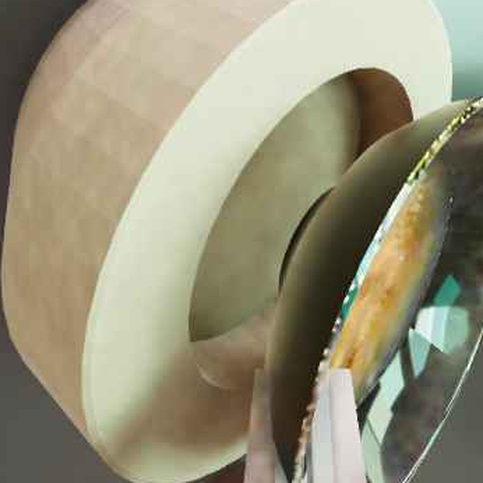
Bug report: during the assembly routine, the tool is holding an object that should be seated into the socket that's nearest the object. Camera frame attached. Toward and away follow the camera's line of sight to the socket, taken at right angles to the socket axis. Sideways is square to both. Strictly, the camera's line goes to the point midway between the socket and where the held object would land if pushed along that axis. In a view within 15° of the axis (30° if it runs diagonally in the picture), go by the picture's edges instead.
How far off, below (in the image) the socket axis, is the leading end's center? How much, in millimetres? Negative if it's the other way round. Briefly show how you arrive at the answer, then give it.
Leading end at (323, 248), socket at (321, 227)
Gap along the axis ≈ 2.4 mm
Pushed straight in, it lands at (314, 243)
Its miss has a component of 17.3 px toward the bottom of the picture
Scale that way ≈ 4.86 px/mm
Offset = 17.3 / 4.86 = 3.6 mm
=> 3.6
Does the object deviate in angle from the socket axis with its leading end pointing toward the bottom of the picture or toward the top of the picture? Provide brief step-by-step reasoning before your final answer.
Leading end at (323, 248)
20 mm back along its center line: (406, 295)
If it were straight, that would be at (404, 300)
The difference has a component of 6.3 px toward the top of the picture
At about 5.43 px/mm, that's 6.3 / 5.43 = 1.2 mm
Its tail end leans asin(1.2 / 20) = 3° that way, so its leading end points toward the bottom of the picture
=> down
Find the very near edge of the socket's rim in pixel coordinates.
(240, 172)
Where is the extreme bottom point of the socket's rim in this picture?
(228, 390)
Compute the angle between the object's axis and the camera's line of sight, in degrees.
64
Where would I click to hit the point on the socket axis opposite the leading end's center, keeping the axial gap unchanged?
(330, 232)
